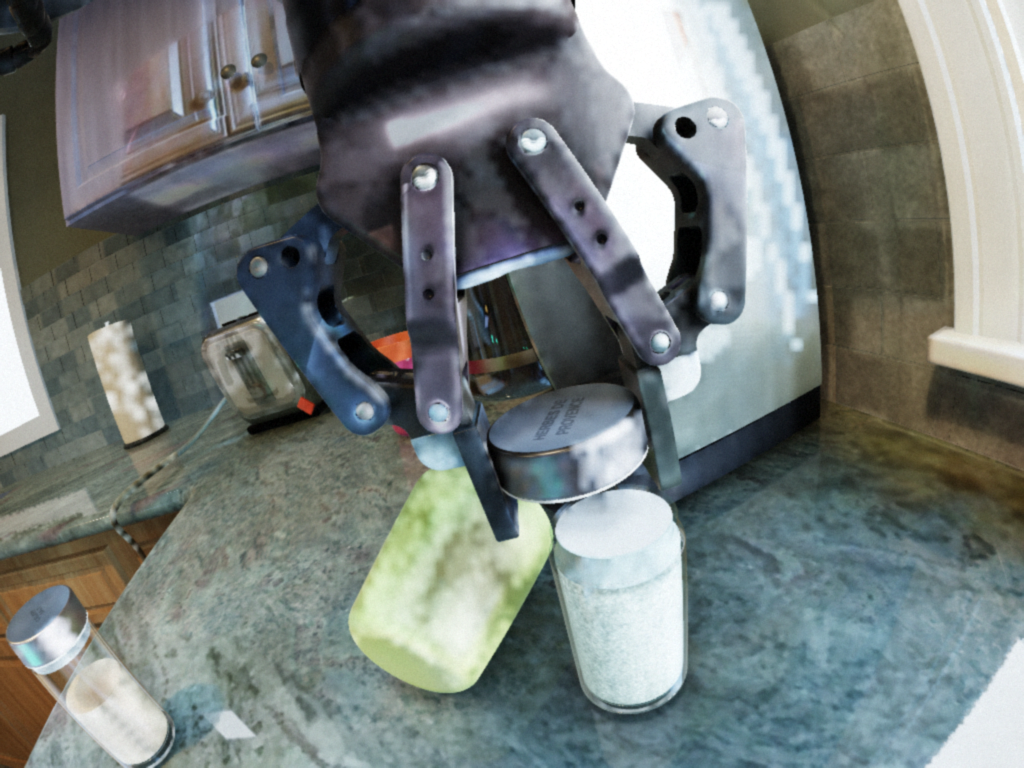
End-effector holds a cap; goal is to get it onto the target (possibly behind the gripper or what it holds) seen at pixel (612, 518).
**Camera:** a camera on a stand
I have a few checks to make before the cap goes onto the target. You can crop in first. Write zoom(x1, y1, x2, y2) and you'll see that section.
zoom(430, 330, 750, 650)
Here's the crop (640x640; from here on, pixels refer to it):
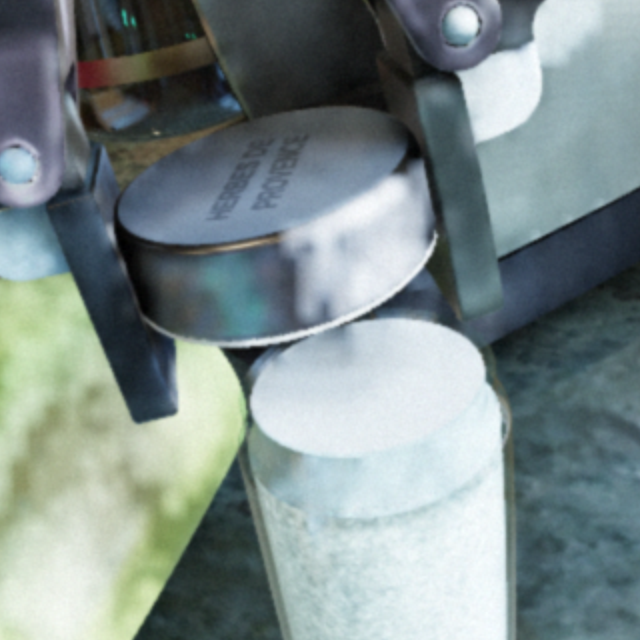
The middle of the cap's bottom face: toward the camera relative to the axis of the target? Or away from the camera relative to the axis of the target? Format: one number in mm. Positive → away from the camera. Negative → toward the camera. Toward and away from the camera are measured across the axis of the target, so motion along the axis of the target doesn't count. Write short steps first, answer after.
Lower end at (285, 257), target at (365, 376)
Gap along the axis ≈ 22.4 mm
Pushed straight on, it lands at (310, 381)
Its miss has a component of 4.7 px away from the camera
Scale that way ≈ 3.68 px/mm
Offset = 4.7 / 3.68 = 1.3 mm
Answer: 1.3
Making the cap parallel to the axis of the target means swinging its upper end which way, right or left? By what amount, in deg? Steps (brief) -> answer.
Lower end at (285, 257)
10 mm back along its center line: (268, 196)
If it were straight, that would be at (272, 195)
The difference has a component of 3.9 px left
At about 7.12 px/mm, that's 3.9 / 7.12 = 0.5 mm
Its upper end leans asin(0.5 / 10) = 3° that way, so its lower end points right
Answer: right, 3 deg
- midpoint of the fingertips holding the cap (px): (312, 352)
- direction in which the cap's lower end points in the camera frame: [0.28, 0.92, 0.28]
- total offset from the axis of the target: 8.7 mm
